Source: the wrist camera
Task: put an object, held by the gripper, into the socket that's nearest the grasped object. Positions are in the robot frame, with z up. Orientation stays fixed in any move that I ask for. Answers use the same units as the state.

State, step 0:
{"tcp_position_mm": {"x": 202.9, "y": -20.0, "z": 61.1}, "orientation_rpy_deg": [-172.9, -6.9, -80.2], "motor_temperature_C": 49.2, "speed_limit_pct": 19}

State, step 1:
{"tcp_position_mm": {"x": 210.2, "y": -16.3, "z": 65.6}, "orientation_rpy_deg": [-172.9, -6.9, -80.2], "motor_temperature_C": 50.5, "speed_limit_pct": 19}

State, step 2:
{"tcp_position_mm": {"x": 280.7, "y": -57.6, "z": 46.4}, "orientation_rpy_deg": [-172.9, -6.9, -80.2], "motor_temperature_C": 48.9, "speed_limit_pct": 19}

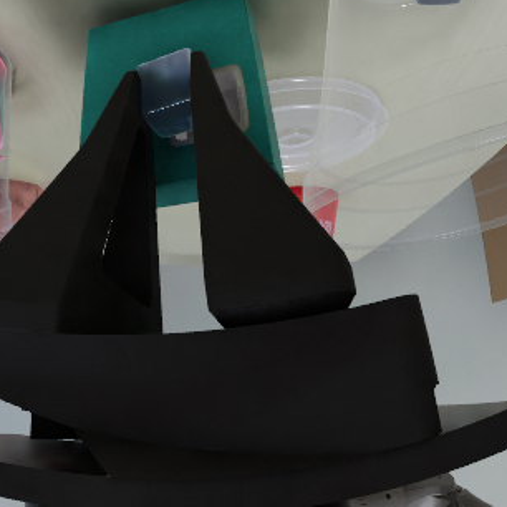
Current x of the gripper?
280.7
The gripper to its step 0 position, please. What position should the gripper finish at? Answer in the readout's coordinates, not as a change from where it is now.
{"x": 202.9, "y": -20.0, "z": 61.1}
